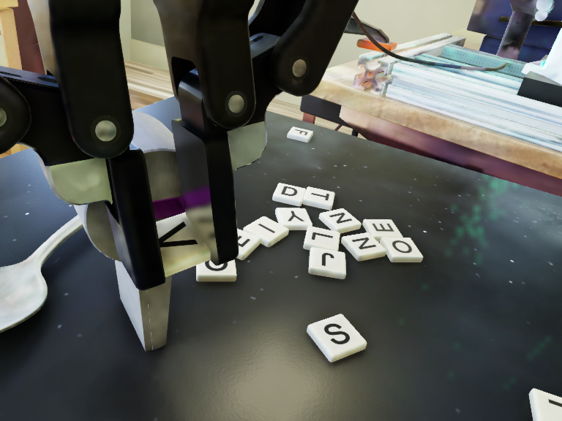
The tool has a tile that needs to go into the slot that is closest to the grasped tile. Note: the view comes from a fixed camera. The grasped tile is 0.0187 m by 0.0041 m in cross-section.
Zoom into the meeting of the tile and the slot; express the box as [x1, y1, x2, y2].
[80, 170, 200, 290]
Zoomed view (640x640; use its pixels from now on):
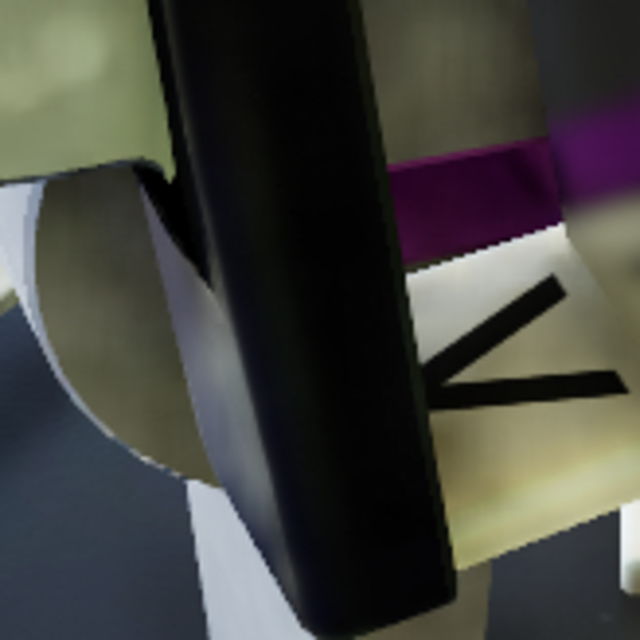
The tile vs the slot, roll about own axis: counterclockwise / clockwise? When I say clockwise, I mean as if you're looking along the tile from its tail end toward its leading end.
counterclockwise
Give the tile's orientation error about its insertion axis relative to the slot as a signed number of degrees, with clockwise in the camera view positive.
-9°
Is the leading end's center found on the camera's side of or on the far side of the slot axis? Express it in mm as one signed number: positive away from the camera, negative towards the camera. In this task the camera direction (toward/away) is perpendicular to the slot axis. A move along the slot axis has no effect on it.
+0.2
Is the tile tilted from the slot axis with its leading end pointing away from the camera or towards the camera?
towards
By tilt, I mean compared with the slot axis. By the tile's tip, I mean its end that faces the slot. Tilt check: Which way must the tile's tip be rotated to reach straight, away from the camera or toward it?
The tip must be rotated 7° away from the camera.
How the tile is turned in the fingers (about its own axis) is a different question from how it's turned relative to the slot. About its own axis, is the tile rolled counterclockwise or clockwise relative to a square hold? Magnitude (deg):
counterclockwise, 3 degrees
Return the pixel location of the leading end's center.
(436, 286)
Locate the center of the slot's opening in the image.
(401, 214)
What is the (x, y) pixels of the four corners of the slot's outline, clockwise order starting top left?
(218, 202), (569, 138), (566, 225), (223, 294)
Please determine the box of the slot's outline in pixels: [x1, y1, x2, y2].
[218, 138, 569, 294]
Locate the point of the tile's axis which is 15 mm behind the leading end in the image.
(539, 462)
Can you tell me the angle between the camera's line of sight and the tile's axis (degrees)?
46 degrees
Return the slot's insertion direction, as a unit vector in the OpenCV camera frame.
[-0.54, -0.50, 0.68]
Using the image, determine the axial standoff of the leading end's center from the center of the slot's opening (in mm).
7.0 mm
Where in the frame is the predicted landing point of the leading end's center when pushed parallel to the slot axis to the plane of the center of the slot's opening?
(393, 223)
